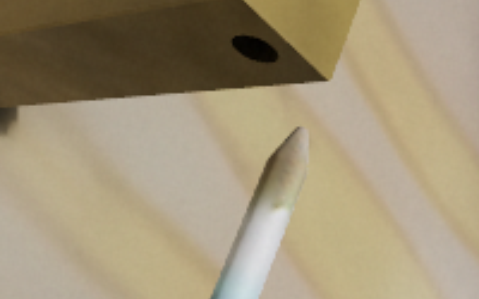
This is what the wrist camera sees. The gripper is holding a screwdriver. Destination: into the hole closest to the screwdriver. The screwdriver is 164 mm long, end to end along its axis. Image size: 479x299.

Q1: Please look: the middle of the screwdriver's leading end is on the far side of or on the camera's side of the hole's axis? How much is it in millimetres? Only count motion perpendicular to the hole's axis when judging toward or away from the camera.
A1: 0.1 mm to the far side

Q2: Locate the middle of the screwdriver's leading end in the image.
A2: x=302, y=128

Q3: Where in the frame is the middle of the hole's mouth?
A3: x=255, y=49

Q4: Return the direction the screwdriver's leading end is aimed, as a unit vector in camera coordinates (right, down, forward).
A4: [0.35, -0.88, 0.33]

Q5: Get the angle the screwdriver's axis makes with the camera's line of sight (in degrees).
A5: 61.5

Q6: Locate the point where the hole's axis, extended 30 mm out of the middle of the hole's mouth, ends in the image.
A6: x=177, y=248

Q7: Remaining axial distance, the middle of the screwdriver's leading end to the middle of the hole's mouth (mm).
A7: 8.3 mm

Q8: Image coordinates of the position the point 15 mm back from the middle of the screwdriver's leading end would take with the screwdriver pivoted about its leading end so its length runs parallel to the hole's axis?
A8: x=265, y=228

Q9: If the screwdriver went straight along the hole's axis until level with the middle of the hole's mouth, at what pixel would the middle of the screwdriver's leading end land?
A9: x=322, y=74

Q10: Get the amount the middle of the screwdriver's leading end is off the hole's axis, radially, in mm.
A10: 9.8
